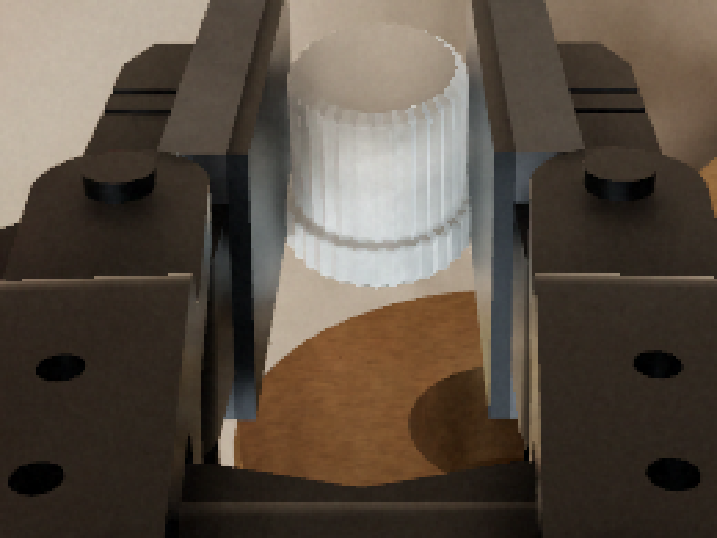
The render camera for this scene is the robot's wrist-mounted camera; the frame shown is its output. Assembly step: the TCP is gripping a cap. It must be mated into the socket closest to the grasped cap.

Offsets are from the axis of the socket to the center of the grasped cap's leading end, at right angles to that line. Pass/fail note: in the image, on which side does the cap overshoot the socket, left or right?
Left
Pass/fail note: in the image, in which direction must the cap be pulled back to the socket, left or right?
Right
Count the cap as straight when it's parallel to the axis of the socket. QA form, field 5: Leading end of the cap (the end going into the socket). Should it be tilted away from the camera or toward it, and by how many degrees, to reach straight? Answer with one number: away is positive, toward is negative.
-14°
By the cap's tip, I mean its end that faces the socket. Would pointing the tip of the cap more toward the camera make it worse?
No
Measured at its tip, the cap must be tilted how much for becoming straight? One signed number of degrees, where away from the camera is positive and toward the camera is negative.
-14°
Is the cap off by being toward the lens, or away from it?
Away from the lens, 2.3 mm.
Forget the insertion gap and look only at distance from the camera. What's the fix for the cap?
Move it toward the camera.
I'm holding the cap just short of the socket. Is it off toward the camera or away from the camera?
It's off away from the camera.
